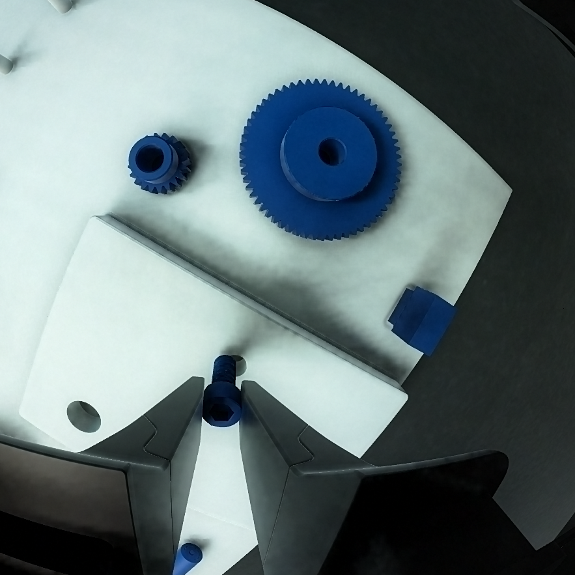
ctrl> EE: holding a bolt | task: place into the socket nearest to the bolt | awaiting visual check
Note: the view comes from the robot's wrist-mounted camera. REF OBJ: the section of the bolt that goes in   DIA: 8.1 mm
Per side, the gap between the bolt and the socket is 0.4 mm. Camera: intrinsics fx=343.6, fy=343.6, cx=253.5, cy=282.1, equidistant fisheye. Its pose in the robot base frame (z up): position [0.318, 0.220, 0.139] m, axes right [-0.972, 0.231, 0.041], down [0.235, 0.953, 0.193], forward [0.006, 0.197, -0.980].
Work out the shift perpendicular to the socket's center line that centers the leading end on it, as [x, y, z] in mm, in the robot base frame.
[-2.9, 3.3, 0.0]
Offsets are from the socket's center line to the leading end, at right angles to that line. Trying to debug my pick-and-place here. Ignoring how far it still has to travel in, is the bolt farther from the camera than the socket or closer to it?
Closer
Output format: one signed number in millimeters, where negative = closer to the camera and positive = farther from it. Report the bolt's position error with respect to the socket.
-2.3
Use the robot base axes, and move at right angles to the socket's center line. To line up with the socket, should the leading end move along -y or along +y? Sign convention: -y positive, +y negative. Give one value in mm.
-3.3
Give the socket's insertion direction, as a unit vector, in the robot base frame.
[0.00, 0.00, -1.00]
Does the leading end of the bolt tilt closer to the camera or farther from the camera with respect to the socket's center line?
closer
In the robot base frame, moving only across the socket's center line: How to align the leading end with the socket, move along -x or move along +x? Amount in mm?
2.9 mm -x
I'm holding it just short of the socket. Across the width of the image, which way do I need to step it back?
To the right.
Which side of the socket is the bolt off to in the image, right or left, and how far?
Left, 3.7 mm
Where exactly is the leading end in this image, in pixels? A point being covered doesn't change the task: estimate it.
(225,363)
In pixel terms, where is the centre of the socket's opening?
(234,366)
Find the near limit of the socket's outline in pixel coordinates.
(235,355)
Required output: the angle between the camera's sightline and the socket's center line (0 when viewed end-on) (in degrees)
25
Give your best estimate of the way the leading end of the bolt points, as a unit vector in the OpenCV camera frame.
[-0.03, -0.32, 0.95]
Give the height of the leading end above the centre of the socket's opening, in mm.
2.9
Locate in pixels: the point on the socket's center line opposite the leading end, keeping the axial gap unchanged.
(234,369)
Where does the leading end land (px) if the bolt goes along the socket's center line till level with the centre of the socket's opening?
(225,360)
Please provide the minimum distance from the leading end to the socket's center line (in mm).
4.4
